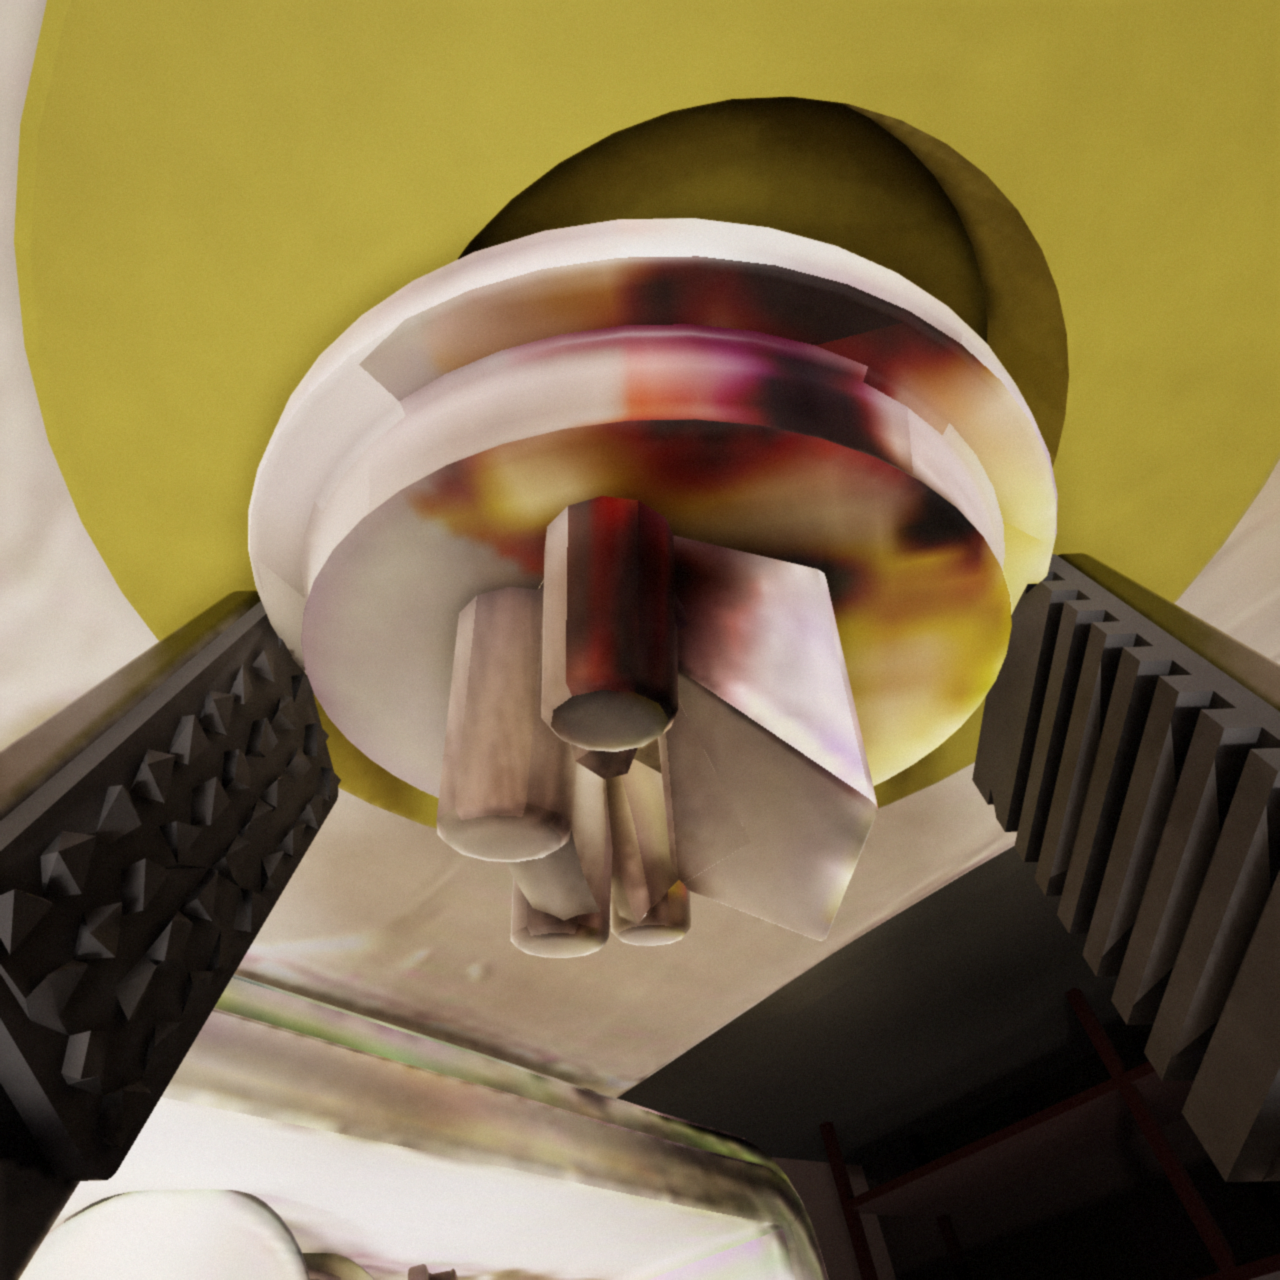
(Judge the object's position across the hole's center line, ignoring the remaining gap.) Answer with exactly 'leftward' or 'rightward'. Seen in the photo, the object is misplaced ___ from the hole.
leftward

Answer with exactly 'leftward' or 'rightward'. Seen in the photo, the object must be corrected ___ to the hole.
rightward

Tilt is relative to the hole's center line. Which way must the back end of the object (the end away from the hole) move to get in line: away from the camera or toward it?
Toward it

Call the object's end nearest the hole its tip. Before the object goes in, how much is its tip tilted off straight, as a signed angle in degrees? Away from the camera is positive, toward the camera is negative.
-10°

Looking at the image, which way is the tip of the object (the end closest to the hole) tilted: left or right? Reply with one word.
right

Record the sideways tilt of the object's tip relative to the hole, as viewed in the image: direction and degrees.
Right, 10°
